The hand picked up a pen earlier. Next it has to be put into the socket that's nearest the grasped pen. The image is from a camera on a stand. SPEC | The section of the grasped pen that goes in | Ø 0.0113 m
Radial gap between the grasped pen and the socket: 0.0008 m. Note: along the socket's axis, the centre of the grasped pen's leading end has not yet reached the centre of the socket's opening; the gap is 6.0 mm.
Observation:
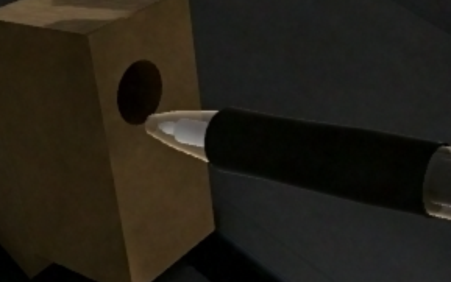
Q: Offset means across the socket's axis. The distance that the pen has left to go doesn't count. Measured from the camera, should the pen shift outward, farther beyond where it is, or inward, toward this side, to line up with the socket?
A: Outward
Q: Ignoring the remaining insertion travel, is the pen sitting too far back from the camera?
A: No.
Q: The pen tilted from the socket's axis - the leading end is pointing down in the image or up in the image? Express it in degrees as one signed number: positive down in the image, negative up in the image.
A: 2
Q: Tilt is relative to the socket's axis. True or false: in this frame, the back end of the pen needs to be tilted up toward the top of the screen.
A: False
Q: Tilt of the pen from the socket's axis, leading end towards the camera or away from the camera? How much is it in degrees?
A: 3° away
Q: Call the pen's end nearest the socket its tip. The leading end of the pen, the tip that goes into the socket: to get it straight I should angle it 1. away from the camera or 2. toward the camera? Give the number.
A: 2
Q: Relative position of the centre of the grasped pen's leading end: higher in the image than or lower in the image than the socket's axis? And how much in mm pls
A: 5.4 mm lower
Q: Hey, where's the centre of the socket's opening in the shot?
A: (140, 92)
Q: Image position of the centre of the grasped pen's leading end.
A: (151, 124)
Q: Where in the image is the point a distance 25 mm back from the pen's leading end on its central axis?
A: (261, 145)
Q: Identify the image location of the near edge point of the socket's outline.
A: (118, 87)
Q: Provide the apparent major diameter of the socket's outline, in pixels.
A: 67
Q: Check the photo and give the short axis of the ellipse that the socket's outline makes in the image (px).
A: 44
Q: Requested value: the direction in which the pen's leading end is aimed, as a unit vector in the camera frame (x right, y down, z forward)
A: [-0.74, -0.15, 0.66]
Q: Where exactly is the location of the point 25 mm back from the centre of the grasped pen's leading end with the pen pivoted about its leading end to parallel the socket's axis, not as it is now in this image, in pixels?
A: (263, 152)
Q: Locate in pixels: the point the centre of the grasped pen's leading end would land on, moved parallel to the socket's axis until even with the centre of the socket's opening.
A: (127, 118)
